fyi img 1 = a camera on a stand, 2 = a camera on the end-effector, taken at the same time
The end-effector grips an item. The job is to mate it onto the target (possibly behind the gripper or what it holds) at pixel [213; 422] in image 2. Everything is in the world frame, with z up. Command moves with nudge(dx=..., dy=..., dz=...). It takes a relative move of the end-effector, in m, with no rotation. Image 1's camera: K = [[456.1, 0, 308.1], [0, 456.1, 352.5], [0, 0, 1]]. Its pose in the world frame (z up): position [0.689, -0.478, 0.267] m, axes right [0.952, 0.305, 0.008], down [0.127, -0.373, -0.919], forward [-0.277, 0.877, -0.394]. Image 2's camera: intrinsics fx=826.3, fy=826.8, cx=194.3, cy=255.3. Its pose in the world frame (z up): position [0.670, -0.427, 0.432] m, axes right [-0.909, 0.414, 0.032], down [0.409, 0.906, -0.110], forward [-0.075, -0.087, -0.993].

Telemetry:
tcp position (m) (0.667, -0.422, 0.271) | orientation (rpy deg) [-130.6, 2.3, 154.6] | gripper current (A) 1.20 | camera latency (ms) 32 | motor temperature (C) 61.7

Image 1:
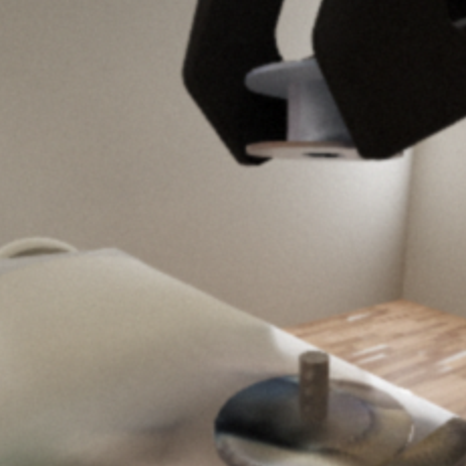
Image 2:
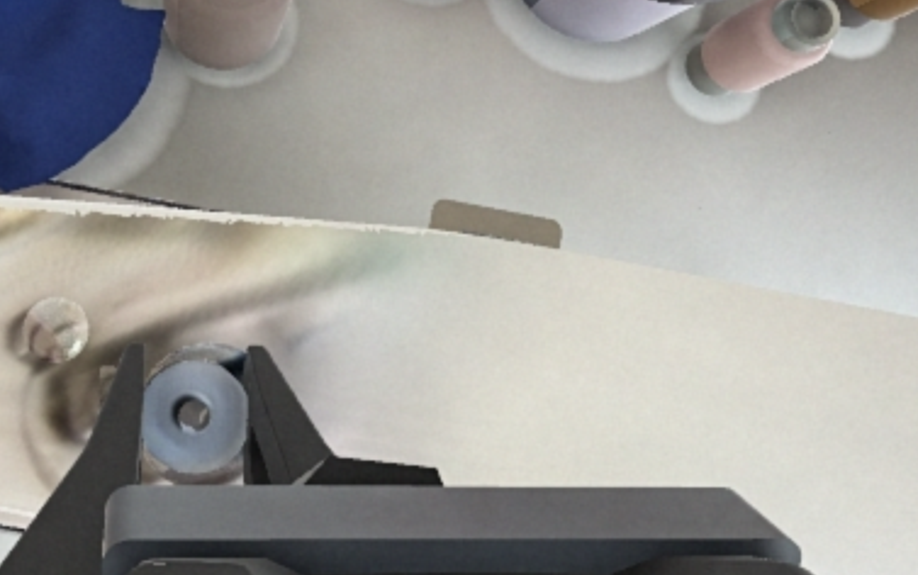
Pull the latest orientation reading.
[-130.6, 2.3, 154.6]

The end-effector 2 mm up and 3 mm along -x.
nudge(dx=-0.003, dy=0.000, dz=0.002)
